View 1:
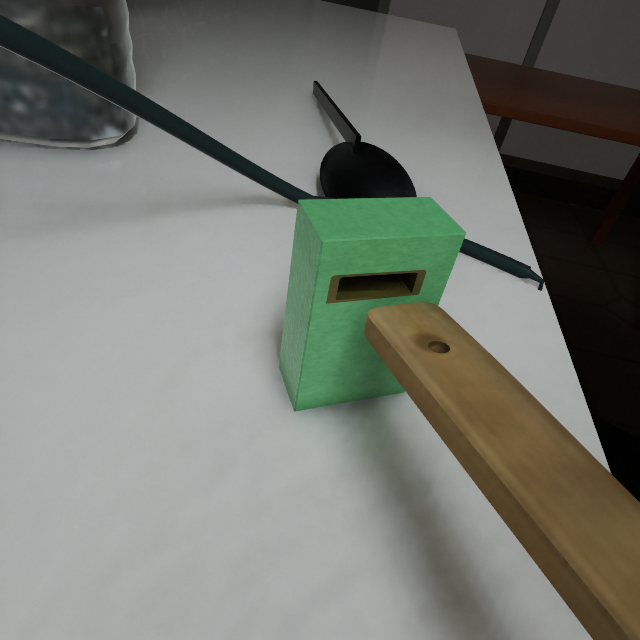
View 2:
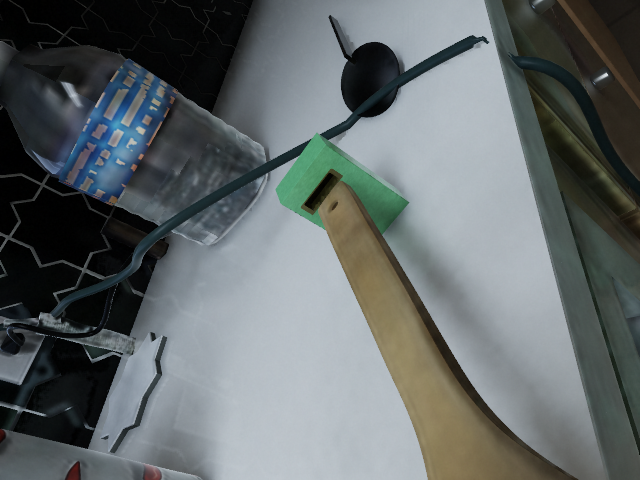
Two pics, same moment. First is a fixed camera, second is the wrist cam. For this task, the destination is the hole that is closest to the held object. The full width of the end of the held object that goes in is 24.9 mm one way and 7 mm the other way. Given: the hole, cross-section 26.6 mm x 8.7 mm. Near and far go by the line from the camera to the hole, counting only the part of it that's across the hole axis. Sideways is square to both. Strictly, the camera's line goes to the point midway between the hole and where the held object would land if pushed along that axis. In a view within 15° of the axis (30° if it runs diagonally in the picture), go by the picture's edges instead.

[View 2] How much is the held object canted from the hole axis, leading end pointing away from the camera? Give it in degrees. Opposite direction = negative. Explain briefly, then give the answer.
If it were straight, the held object would be seen about 29° from end-on
It's seen about 21° from end-on
Its tail end leans 29 - 21 = 8° towards the camera, so its leading end points away from the camera
So: 8

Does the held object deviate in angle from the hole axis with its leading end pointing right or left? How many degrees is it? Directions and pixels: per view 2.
1° right

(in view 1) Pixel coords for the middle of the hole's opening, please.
[377, 285]

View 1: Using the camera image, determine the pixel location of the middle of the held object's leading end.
[396, 312]

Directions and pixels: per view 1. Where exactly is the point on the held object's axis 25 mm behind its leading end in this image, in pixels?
[441, 362]

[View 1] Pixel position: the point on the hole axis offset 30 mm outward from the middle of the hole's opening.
[422, 353]

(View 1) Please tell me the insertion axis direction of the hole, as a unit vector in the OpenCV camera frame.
[-0.31, -0.65, 0.69]

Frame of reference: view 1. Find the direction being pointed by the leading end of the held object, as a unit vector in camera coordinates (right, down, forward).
[-0.35, -0.55, 0.76]

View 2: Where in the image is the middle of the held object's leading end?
[332, 196]

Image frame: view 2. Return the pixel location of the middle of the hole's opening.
[321, 191]

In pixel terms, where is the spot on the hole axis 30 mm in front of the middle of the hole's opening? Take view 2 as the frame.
[333, 212]

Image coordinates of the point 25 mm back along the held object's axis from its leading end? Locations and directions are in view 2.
[339, 210]

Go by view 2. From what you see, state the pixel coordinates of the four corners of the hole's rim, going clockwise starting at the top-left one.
[328, 171], [339, 178], [314, 211], [303, 204]

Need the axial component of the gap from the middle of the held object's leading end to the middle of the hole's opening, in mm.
9.0

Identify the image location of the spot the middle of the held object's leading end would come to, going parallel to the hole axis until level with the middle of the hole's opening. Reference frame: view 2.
[328, 190]

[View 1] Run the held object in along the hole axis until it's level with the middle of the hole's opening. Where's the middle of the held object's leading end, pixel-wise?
[384, 294]
